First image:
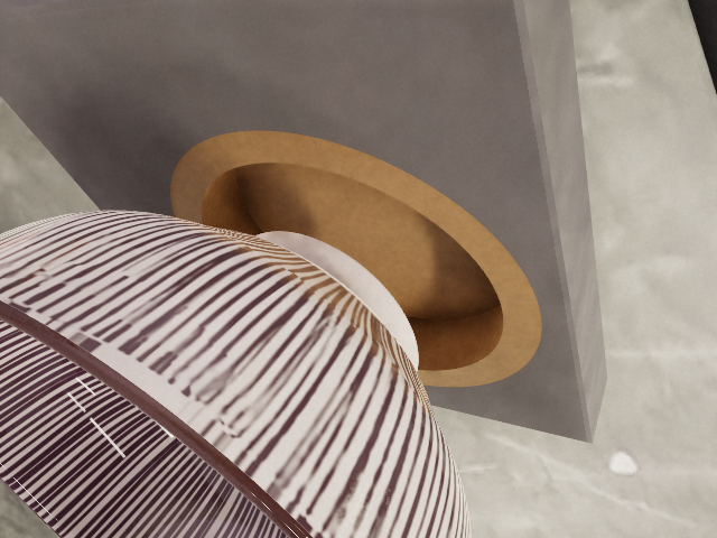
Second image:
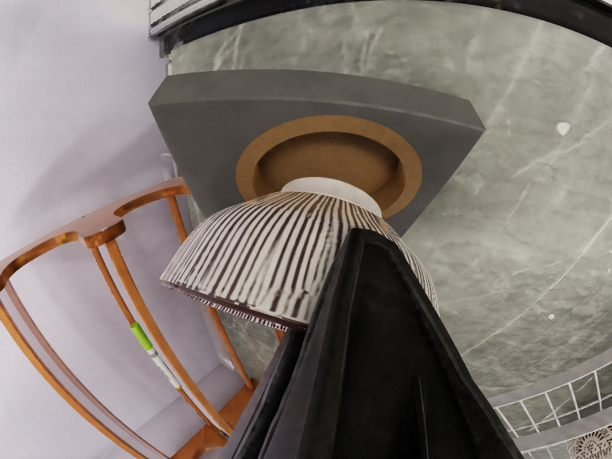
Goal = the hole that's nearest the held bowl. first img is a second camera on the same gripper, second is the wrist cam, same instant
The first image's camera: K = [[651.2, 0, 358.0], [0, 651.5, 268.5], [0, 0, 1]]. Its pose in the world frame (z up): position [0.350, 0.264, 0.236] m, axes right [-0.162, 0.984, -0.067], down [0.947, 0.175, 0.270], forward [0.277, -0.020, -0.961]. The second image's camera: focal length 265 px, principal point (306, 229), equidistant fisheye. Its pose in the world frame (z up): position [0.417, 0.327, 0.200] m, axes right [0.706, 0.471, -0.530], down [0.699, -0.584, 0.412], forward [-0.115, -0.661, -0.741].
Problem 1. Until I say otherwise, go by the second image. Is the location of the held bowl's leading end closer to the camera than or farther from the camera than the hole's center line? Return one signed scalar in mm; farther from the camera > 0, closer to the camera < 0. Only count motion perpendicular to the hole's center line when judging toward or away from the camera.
1
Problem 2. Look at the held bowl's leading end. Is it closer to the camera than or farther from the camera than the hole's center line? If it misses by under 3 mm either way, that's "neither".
neither
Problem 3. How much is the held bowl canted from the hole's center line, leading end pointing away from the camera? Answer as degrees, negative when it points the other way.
-1
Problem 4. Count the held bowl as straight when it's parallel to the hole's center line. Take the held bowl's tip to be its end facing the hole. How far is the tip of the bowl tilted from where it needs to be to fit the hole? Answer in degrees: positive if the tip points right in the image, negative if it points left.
+14°
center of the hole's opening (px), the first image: (344, 282)
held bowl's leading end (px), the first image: (323, 318)
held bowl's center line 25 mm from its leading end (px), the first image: (257, 397)
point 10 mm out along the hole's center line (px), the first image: (327, 316)
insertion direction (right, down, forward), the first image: [0.39, -0.77, 0.50]
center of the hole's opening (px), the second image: (329, 188)
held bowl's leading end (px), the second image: (330, 207)
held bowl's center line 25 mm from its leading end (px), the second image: (317, 256)
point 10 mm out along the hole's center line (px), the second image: (329, 205)
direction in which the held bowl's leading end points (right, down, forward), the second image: [0.27, -0.88, 0.39]
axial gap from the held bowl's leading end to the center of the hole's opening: 10 mm
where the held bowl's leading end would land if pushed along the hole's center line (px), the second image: (330, 190)
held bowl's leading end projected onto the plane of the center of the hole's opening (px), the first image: (341, 283)
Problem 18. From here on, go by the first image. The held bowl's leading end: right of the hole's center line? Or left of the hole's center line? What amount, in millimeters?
1 mm left
